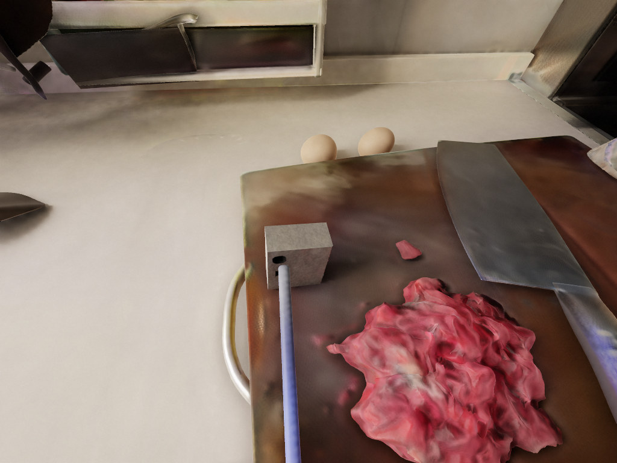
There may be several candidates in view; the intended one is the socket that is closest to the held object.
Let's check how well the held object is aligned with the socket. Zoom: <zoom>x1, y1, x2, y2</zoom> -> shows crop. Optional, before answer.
<zoom>240, 230, 340, 330</zoom>
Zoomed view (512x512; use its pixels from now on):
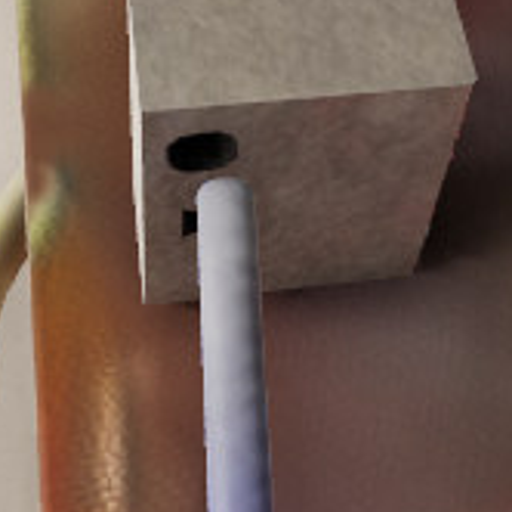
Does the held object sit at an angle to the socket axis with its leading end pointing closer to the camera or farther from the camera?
closer
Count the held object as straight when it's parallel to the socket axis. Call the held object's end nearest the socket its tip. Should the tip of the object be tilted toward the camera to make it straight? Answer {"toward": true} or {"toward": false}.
{"toward": false}
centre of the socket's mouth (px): (202, 152)
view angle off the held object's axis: 67 deg
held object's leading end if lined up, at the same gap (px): (207, 196)
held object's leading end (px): (225, 186)
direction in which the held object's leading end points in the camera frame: [-0.10, -0.85, 0.51]
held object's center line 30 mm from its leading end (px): (238, 443)
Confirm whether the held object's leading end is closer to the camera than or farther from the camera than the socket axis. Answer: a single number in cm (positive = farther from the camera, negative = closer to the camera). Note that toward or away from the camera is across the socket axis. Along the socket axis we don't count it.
-0.17
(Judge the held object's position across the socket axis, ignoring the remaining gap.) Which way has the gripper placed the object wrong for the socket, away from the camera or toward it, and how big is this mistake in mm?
Toward the camera, 1.7 mm.
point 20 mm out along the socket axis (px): (220, 300)
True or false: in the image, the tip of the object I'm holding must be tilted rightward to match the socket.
False
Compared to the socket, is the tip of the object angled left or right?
Right.
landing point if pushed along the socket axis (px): (219, 142)
